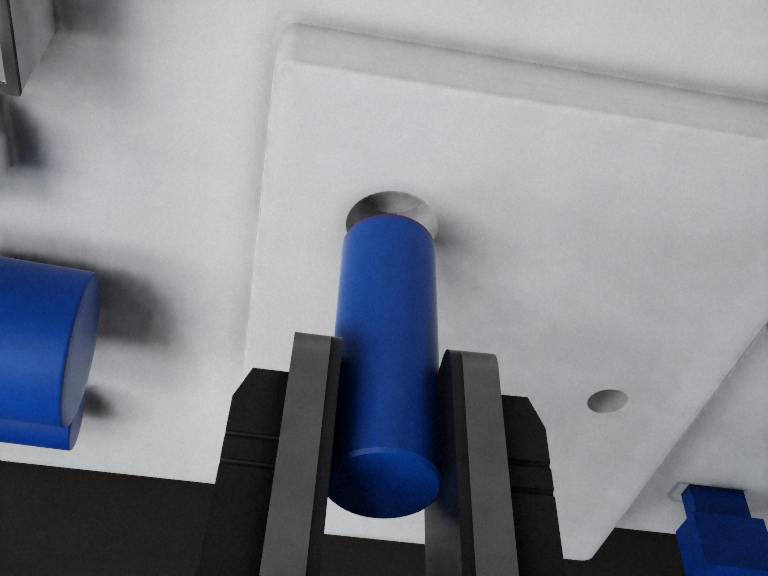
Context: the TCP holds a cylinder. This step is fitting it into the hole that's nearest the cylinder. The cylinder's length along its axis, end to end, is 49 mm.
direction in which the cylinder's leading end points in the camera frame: [0.02, -0.68, 0.73]
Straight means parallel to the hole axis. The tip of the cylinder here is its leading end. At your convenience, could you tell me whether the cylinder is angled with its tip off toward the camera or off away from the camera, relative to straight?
Away
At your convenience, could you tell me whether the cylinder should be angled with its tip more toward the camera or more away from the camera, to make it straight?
Toward
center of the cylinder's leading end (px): (388, 248)
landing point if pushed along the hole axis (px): (389, 208)
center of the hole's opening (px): (391, 226)
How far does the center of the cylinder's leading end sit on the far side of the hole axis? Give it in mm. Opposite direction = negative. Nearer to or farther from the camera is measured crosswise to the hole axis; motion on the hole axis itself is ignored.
-4.4
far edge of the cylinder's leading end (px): (388, 283)
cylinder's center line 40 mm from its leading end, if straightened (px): (384, 441)
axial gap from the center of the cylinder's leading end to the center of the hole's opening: 10.6 mm
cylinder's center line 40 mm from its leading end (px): (383, 433)
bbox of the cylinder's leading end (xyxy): [342, 212, 435, 282]
